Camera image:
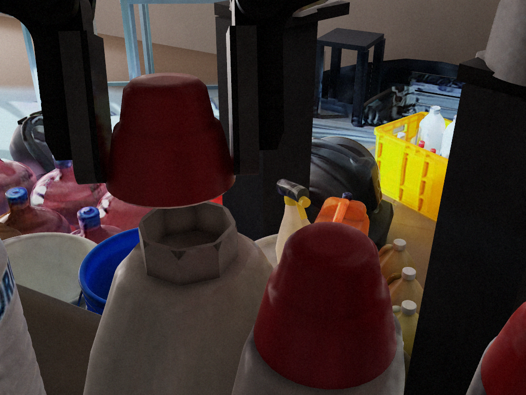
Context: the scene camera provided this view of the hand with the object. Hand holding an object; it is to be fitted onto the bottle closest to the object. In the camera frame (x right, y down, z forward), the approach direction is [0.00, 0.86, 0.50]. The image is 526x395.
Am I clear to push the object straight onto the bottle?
No. Swing the object's rear end 5° toward the viewer, pivoting on its bottom. Shift the object 3.3 mm to the right. Then push it straight on.

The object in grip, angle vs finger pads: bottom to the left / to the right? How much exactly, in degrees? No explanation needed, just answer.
Left, 1°
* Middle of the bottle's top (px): (187,222)
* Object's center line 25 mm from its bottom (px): (165,92)
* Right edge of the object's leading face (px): (235,177)
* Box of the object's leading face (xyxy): [106, 158, 235, 210]
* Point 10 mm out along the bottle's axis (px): (184,192)
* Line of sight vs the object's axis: 67°
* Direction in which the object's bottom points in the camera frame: [0.00, 0.90, 0.43]
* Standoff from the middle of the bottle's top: 13.4 mm
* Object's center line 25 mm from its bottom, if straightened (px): (164,94)
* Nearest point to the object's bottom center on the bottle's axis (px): (184,181)
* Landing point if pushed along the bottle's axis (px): (175,222)
